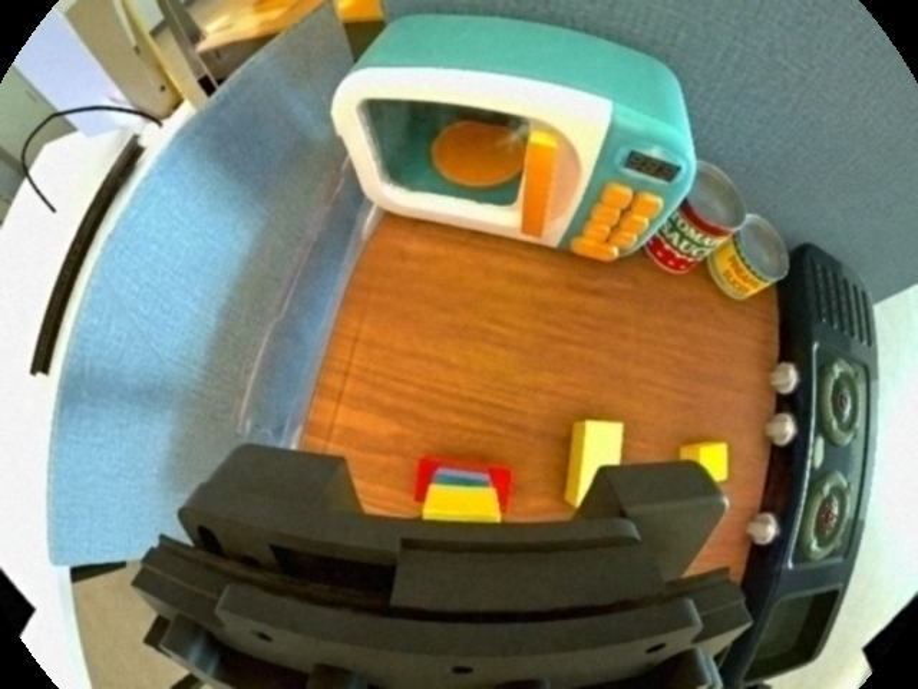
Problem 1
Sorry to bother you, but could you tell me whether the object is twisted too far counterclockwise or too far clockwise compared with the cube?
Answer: Counterclockwise

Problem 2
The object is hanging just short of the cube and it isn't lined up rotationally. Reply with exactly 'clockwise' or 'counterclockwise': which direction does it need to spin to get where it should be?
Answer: clockwise

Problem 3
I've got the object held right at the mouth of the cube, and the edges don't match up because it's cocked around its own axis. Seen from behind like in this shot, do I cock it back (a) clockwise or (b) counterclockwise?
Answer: a

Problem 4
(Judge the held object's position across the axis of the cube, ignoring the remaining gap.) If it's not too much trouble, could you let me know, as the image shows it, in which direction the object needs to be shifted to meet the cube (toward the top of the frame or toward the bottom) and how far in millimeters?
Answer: Toward the top of the frame, 1.8 mm

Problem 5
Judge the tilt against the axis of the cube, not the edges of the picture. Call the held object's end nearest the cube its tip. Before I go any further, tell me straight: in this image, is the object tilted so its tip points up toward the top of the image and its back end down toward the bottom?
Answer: Yes

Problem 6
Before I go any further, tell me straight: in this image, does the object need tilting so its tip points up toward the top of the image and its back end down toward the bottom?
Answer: No

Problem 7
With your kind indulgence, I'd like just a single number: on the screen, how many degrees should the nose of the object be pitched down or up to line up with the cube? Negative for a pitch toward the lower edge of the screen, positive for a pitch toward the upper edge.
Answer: -12°
